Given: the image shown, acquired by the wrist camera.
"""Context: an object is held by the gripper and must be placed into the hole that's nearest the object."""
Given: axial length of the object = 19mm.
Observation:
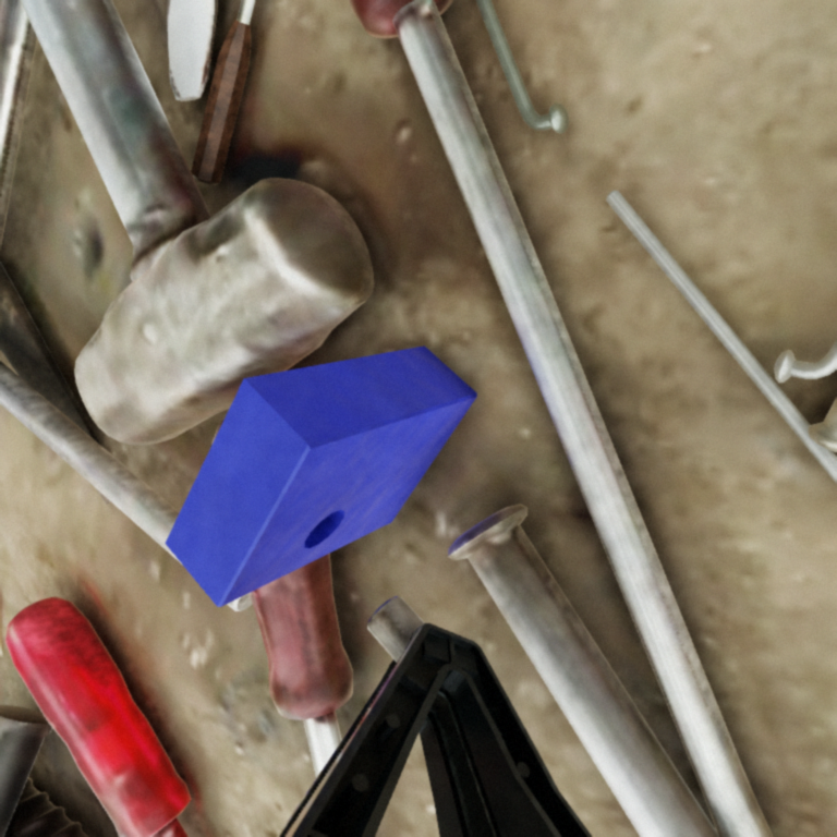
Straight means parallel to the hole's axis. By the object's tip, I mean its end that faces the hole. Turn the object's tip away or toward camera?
toward
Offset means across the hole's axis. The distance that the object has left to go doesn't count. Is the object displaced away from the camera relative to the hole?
Yes
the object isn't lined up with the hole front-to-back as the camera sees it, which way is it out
back, away from the camera
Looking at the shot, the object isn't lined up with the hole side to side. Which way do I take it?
Right
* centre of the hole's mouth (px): (324, 529)
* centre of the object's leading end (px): (382, 610)
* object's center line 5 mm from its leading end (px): (397, 627)
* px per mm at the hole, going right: 4.5
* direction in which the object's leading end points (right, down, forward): [-0.66, -0.64, 0.39]
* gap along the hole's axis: 21.9 mm
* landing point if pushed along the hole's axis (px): (318, 540)
